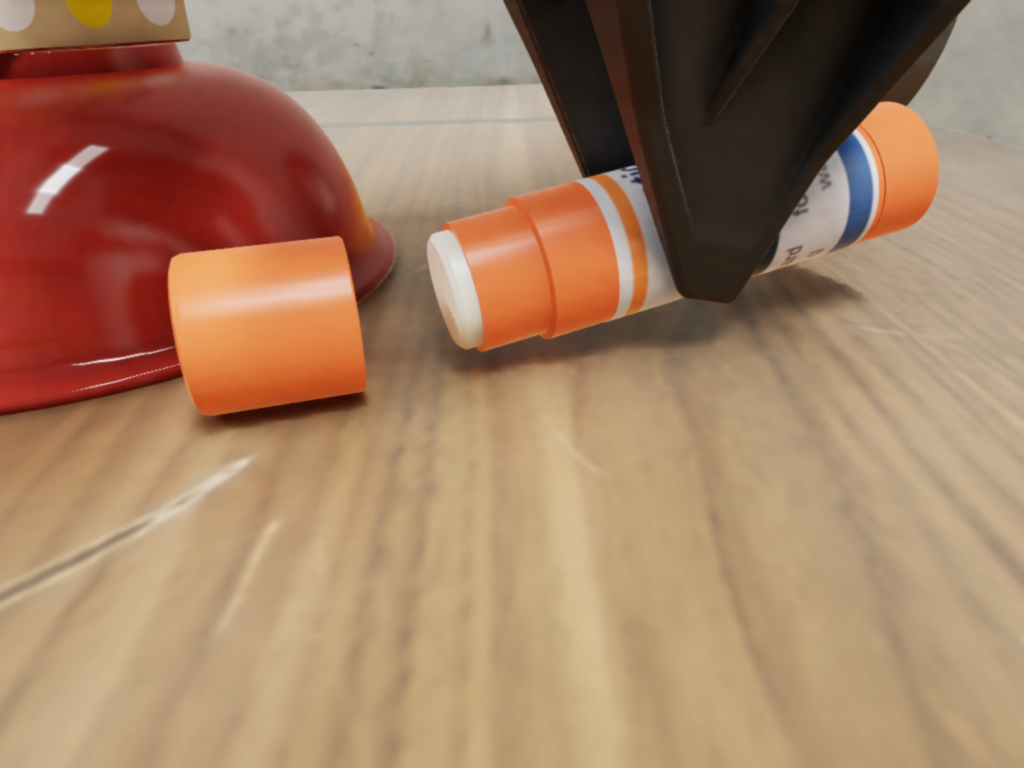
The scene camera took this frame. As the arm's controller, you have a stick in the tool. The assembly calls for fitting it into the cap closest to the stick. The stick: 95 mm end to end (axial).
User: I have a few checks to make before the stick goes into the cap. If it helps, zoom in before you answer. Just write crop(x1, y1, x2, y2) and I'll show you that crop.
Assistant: crop(240, 150, 700, 610)
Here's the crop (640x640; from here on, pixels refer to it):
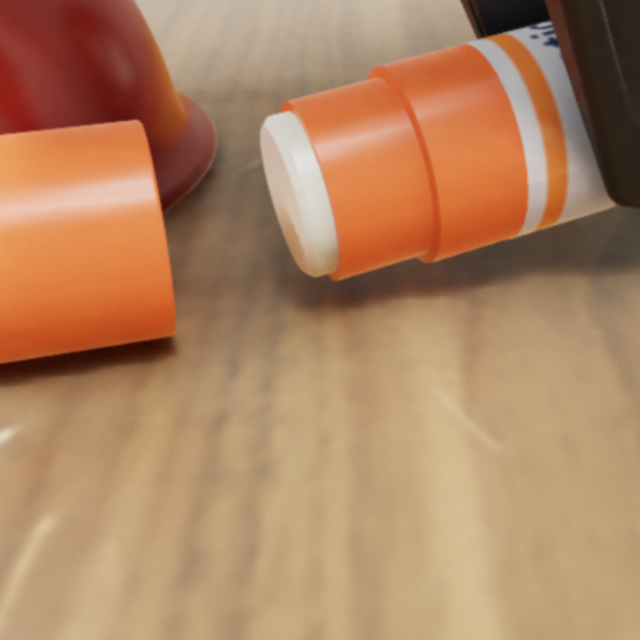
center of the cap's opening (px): (156, 229)
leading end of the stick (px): (283, 200)
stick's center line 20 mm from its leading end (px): (430, 158)
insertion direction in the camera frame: [-0.95, 0.16, -0.26]
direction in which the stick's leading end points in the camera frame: [-0.93, 0.30, -0.21]
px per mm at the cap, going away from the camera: 0.6
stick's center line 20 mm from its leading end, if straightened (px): (432, 180)
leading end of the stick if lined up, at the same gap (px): (287, 211)
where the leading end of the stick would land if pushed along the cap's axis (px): (154, 217)
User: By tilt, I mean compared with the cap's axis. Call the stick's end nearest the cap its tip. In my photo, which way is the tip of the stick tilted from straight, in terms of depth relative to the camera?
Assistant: Away from the camera
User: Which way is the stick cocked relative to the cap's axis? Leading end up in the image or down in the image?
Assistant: down
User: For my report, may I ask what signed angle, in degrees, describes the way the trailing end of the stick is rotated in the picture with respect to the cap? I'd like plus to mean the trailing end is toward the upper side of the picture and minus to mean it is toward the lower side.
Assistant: +8.2°
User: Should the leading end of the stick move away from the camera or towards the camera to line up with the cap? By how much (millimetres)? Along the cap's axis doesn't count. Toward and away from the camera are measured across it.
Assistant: Can't tell exactly from this view: probably between 3.0 mm towards and 8.0 mm away. A closer look or another angle would help.
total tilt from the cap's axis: 8.4°
